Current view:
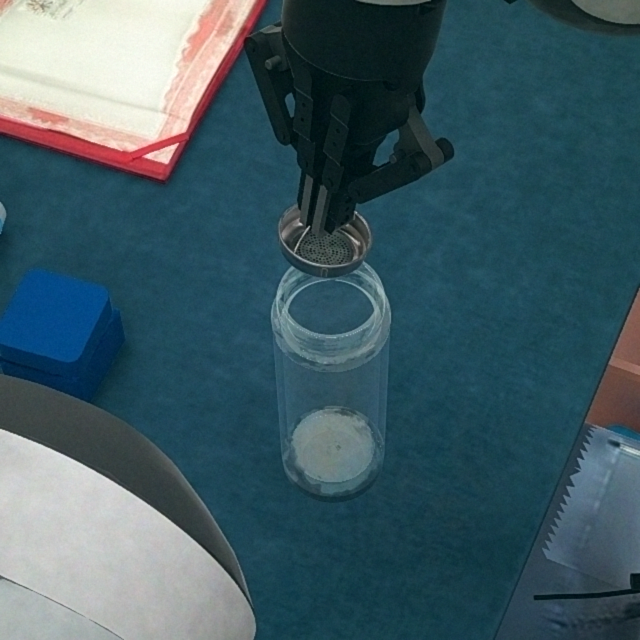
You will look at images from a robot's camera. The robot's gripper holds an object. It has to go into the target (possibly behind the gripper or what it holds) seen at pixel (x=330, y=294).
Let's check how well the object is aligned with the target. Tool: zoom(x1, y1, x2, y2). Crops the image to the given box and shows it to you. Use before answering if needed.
zoom(210, 150, 450, 390)
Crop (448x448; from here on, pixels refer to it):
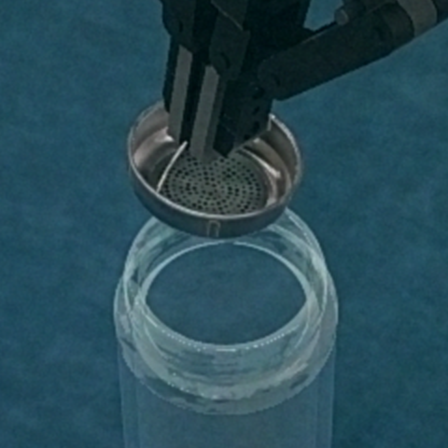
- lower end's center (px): (208, 189)
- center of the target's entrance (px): (225, 269)
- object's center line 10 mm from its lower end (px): (213, 165)
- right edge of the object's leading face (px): (281, 196)
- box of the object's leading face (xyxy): [135, 137, 281, 242]
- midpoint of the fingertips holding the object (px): (212, 120)
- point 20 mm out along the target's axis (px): (225, 230)
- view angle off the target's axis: 34 deg
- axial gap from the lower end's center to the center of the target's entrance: 15.7 mm
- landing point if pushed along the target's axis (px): (208, 220)
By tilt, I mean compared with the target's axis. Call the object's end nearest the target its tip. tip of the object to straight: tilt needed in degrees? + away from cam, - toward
+8°
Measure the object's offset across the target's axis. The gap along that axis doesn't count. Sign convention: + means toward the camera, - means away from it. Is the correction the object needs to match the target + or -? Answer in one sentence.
The correction is +.
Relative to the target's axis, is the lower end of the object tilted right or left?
left
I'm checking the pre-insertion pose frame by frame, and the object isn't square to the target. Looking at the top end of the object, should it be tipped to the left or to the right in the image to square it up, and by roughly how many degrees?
To the left, about 8°
